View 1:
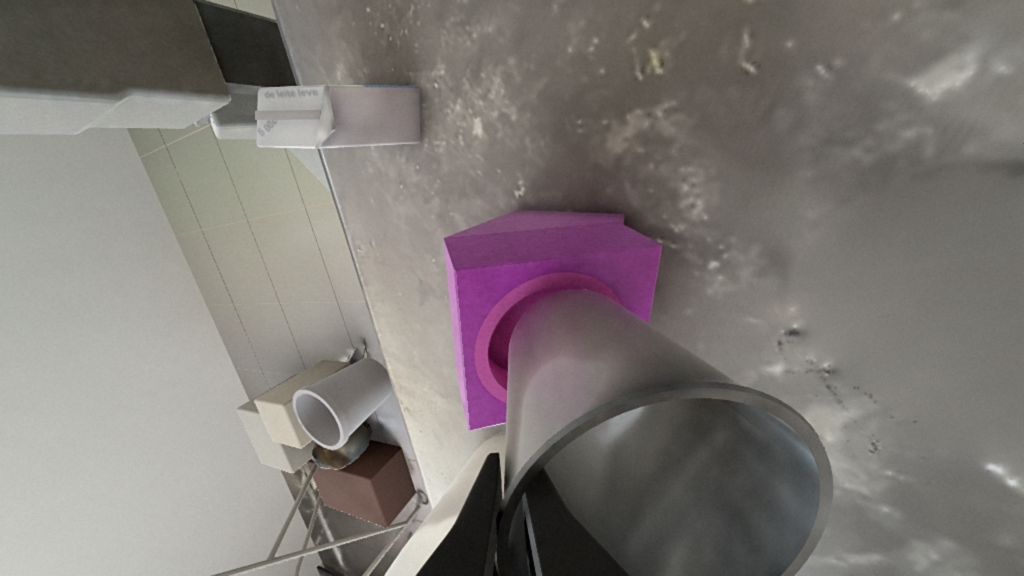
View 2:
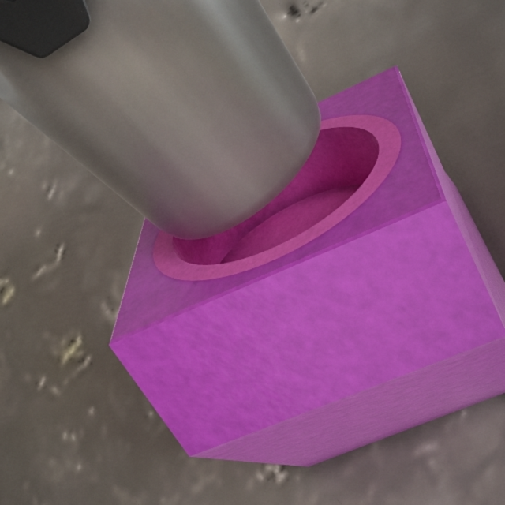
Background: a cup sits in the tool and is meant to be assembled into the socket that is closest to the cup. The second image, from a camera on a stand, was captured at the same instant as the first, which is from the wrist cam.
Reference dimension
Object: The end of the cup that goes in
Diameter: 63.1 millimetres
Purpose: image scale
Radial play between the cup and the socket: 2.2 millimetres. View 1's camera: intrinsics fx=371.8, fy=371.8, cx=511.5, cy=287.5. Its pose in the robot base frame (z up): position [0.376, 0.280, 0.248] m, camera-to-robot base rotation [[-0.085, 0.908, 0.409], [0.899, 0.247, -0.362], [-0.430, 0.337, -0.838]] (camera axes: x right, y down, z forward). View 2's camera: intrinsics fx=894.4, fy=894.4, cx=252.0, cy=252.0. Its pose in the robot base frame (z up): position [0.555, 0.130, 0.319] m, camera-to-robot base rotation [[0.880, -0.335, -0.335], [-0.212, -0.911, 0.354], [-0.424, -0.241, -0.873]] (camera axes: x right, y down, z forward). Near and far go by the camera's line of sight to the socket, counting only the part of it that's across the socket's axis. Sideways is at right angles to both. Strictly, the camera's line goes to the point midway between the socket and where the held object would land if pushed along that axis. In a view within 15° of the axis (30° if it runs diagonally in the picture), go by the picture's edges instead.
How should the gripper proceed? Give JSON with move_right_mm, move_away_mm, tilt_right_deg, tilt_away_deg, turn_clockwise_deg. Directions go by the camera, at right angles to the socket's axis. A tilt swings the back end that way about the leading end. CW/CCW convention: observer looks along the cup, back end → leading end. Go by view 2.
{"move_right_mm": 4.7, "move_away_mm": -5.9, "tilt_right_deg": 10, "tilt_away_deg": 8, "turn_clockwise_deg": 0}
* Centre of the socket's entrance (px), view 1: (553, 346)
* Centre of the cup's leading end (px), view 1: (569, 345)
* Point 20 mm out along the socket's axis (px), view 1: (568, 369)
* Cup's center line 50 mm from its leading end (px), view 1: (603, 409)
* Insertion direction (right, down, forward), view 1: [-0.26, -0.42, 0.87]
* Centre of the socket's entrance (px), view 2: (272, 191)
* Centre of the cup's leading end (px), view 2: (240, 166)
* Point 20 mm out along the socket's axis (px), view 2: (240, 135)
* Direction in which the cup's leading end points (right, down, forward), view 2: [0.57, 0.62, 0.54]
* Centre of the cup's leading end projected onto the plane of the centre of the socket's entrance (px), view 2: (255, 192)
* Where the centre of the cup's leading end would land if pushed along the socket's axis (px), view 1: (562, 334)
